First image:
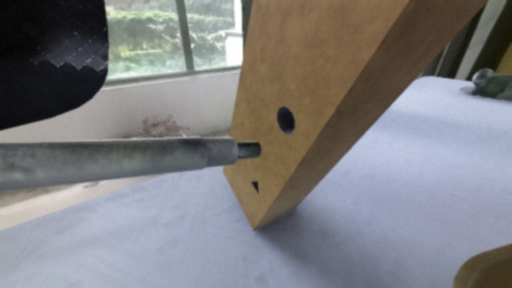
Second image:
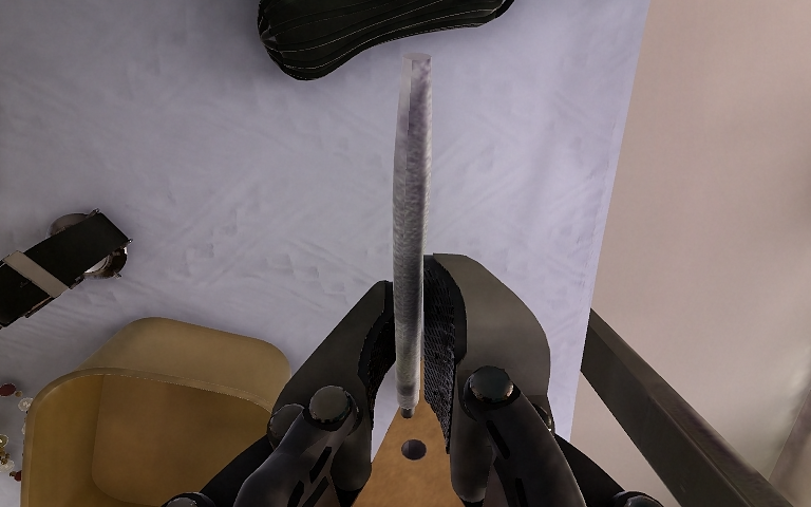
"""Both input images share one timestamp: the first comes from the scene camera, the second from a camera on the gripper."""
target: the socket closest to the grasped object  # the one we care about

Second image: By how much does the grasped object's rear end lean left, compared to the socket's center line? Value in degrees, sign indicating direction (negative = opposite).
-1

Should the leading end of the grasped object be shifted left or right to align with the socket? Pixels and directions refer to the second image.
Right

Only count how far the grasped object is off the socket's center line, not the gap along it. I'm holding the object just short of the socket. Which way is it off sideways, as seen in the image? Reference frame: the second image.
Left.

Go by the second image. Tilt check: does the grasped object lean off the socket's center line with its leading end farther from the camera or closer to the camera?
Farther

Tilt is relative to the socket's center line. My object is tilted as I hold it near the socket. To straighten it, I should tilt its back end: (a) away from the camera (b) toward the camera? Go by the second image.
a

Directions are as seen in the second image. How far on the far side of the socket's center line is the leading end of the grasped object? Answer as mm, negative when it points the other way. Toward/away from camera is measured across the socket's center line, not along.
6
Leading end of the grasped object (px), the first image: [256, 149]
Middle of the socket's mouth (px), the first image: [285, 120]
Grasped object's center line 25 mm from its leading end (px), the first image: [186, 153]
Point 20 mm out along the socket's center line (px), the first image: [239, 134]
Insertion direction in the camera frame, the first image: [0.85, -0.28, 0.45]
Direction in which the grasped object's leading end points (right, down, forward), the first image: [0.80, -0.03, 0.60]
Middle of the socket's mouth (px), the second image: [414, 449]
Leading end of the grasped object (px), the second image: [407, 412]
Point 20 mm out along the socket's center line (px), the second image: [414, 414]
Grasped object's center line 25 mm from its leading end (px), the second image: [408, 379]
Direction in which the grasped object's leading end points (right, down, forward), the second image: [-0.01, 0.77, 0.64]
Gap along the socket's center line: 15 mm
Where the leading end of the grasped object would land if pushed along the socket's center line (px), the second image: [407, 437]
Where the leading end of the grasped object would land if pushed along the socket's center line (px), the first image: [288, 138]

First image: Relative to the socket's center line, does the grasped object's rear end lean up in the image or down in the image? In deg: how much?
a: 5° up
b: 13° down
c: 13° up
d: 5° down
c

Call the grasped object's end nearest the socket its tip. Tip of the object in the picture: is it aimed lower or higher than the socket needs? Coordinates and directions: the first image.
lower

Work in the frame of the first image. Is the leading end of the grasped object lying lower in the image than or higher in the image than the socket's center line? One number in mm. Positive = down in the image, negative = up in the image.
7
